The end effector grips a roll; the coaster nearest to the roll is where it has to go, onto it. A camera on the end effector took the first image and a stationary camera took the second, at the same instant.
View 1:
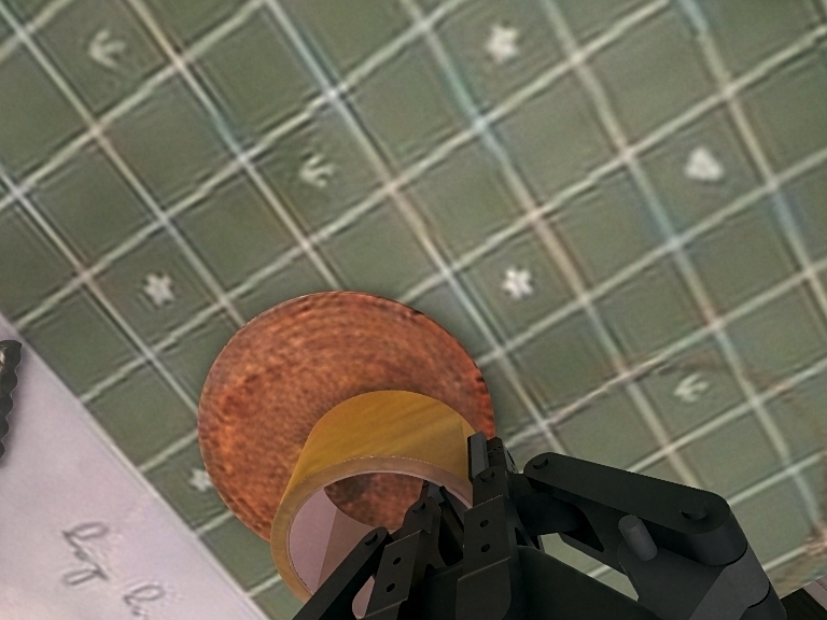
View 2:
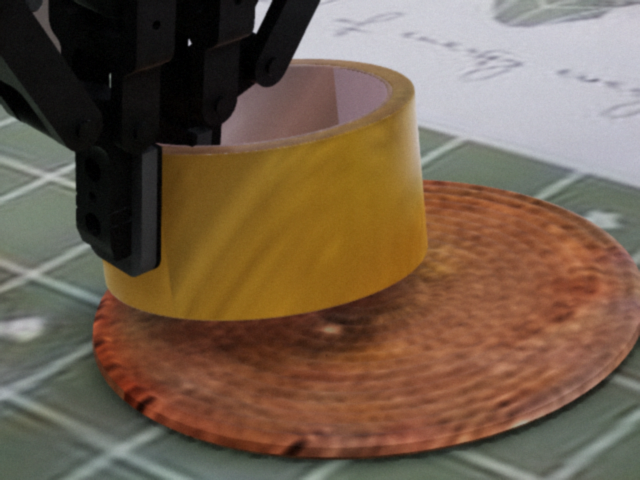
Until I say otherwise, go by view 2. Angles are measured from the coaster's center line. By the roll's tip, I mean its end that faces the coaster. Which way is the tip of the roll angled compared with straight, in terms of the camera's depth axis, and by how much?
Toward the camera, 7°
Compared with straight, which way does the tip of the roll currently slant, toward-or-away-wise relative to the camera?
Toward the camera
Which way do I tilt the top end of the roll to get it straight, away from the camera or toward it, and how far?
Toward the camera, 7 degrees
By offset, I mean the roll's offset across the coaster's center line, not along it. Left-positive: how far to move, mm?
-27.0 mm
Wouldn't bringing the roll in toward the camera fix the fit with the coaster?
Yes
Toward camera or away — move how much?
4.4 mm toward the camera.
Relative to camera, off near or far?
Far
